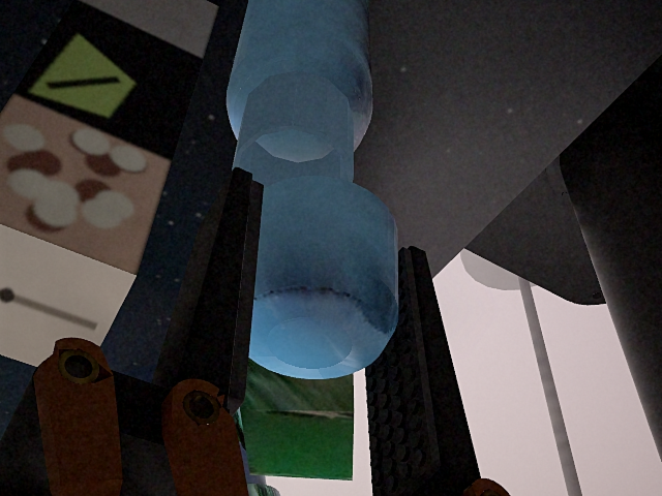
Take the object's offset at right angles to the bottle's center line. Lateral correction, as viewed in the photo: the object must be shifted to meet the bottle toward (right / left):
Left

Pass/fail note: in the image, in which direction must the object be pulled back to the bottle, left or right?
Left

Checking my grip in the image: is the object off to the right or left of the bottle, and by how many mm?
Right, 8 mm

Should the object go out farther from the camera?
Yes

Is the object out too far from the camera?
No

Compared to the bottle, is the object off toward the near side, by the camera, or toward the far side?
Toward the near side, 2 mm.

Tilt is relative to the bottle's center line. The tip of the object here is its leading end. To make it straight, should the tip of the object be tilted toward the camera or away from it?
The tip should be tilted 5° away from the camera.
